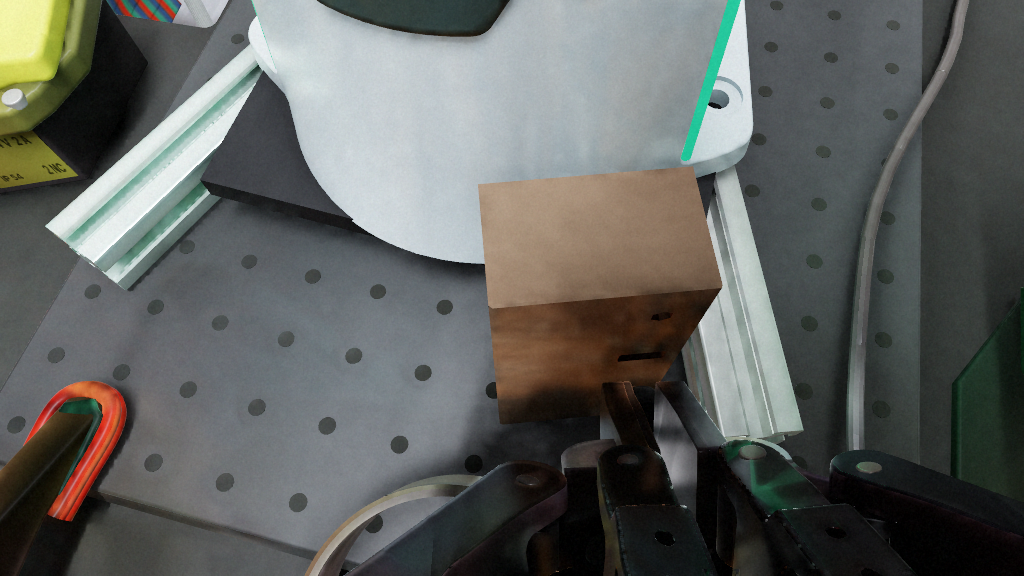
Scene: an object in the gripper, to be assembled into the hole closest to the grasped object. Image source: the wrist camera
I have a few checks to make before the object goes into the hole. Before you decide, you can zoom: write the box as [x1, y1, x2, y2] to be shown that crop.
[570, 330, 680, 440]
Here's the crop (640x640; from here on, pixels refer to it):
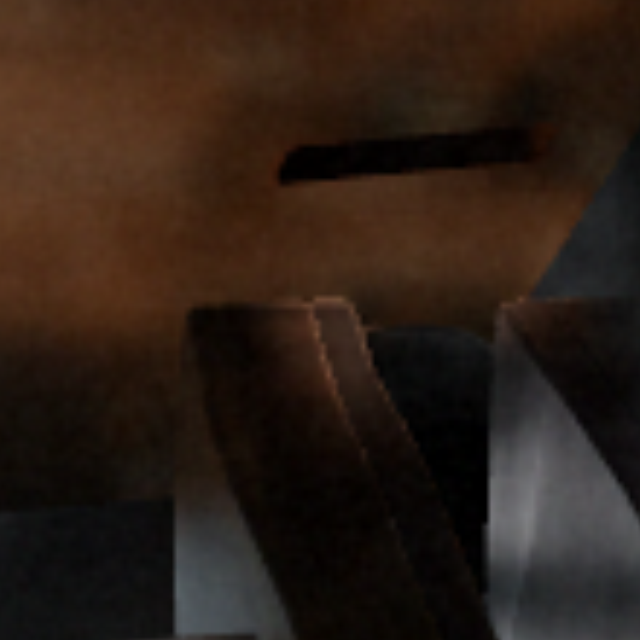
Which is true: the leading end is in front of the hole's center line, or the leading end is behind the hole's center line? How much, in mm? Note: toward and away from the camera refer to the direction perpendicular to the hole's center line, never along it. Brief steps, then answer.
Leading end at [406, 323], hole at [415, 154]
Gap along the axis ≈ 7.0 mm
Pushed straight in, it lands at [379, 170]
Its miss has a component of 10.5 px away from the viewer
Scale that way ≈ 6.91 px/mm
Offset = 10.5 / 6.91 = 1.5 mm
=> 1.5 mm behind
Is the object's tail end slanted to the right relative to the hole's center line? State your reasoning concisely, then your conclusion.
Leading end at [406, 323]
10 mm back along its center line: [413, 558]
If it were straight, that would be at [447, 550]
The difference has a component of 35.2 px to the left
At about 23.72 px/mm, that's 35.2 / 23.72 = 1.5 mm
Its tail end leans asin(1.5 / 10) = 9° that way, so its leading end points to the right
=> No
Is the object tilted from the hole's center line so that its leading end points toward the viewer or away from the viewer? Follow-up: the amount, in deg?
15° toward
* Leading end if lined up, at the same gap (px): [443, 308]
